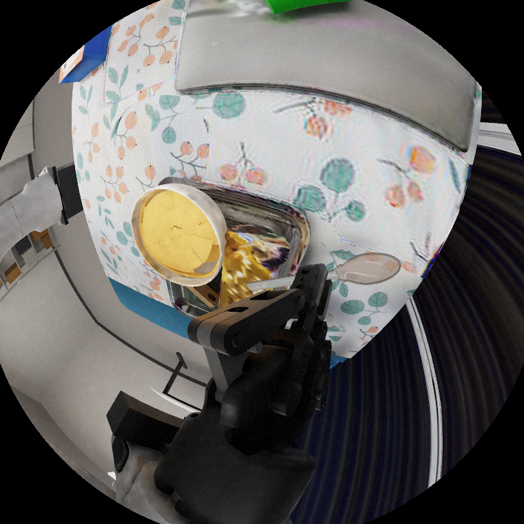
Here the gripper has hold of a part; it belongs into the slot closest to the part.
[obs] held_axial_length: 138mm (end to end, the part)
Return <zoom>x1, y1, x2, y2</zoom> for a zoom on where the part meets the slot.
<zoom>190, 240, 290, 340</zoom>
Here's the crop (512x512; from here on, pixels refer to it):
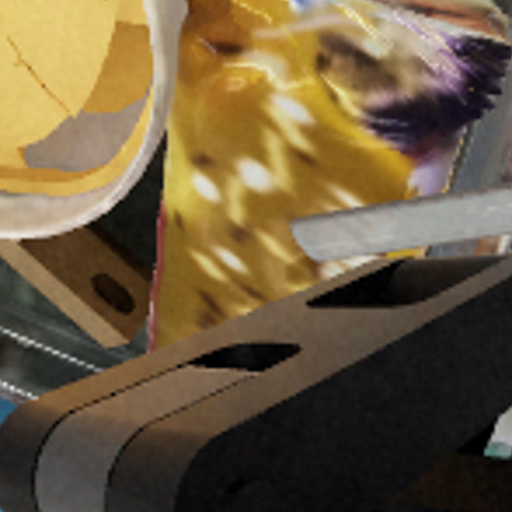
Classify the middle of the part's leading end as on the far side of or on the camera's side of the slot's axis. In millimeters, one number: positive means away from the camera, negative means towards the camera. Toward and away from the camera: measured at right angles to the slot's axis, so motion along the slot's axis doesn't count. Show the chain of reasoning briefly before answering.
Leading end at (301, 241), slot at (113, 293)
Gap along the axis ≈ 97.4 mm
Pushed straight in, it lands at (117, 301)
Its miss has a component of 0.8 px away from the camera
Scale that way ≈ 3.29 px/mm
Offset = 0.8 / 3.29 = 0.2 mm
Final answer: 0.2
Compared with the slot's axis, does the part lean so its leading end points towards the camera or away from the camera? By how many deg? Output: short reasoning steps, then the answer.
If it were straight, the part would be seen about 34° from end-on
It's seen about 50° from end-on
Its back end leans 50 - 34 = 16° away from the camera, so its leading end points towards the camera
Final answer: towards, 16°
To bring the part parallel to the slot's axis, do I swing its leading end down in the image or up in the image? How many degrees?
down, 9°
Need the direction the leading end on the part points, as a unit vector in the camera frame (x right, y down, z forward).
[-0.80, 0.17, 0.57]
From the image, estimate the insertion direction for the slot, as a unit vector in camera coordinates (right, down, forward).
[-0.58, 0.28, 0.76]
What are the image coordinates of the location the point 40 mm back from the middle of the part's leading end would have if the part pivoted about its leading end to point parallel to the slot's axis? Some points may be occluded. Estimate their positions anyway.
(431, 197)
